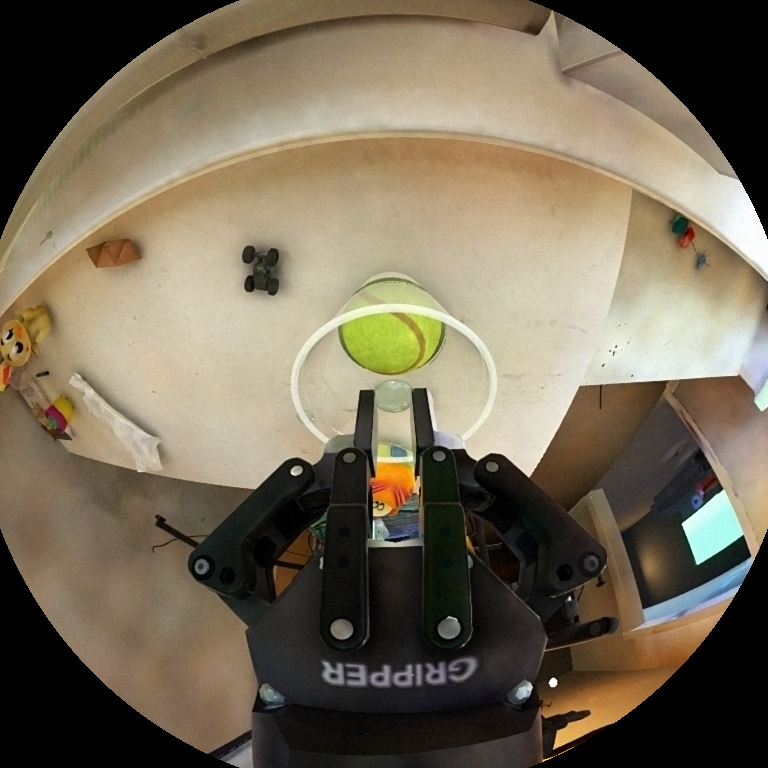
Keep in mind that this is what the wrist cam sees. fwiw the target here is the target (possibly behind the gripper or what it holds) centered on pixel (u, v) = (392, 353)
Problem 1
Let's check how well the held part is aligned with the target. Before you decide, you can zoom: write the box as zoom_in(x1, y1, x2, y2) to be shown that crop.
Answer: zoom_in(330, 320, 450, 440)
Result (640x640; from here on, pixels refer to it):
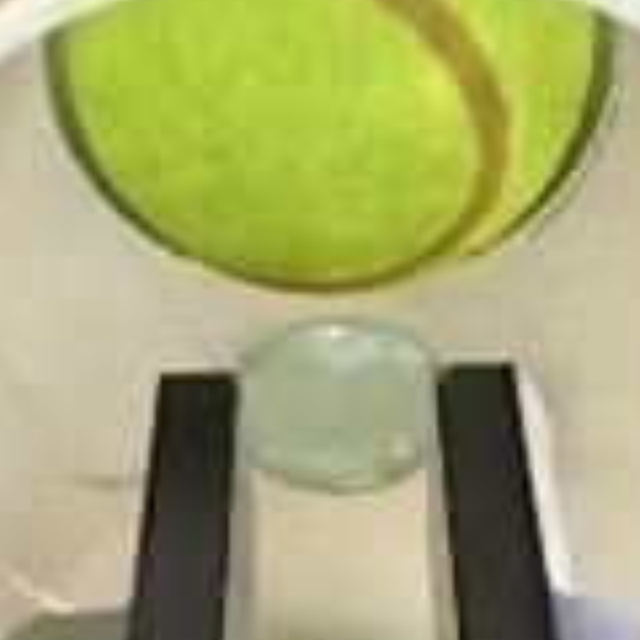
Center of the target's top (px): (334, 179)
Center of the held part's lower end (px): (340, 383)
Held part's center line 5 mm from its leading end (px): (341, 424)
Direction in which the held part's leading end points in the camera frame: [0.01, -0.71, 0.71]
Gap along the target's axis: 30.4 mm
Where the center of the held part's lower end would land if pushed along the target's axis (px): (332, 191)
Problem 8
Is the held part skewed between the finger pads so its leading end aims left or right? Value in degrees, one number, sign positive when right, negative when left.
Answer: 0
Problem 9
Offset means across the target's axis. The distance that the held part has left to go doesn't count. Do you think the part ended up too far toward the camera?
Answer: No
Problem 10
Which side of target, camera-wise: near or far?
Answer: Far.
